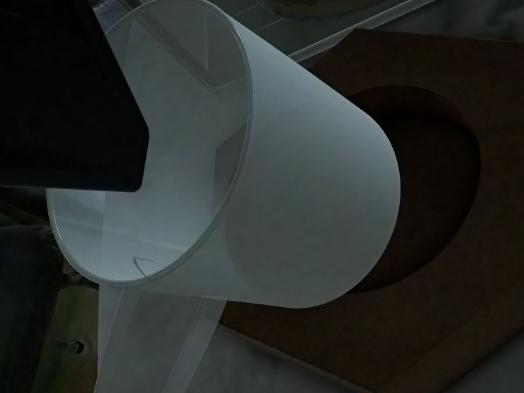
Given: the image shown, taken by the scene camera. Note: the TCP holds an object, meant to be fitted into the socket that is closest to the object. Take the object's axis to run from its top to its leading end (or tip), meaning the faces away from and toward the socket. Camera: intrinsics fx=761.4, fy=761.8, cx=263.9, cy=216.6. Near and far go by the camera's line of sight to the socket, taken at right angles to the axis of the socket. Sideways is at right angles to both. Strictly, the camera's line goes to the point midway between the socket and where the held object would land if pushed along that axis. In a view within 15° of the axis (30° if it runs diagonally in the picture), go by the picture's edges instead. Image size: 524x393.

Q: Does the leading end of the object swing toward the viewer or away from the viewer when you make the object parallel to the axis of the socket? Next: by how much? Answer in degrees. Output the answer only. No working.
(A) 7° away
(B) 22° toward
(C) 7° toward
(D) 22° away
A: C
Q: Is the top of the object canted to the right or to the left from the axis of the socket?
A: left
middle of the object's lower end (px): (307, 203)
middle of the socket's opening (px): (363, 183)
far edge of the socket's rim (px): (304, 124)
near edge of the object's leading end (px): (373, 273)
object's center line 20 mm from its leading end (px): (249, 180)
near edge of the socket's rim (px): (435, 257)
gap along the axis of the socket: 6.2 mm
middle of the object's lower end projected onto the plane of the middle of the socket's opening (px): (321, 217)
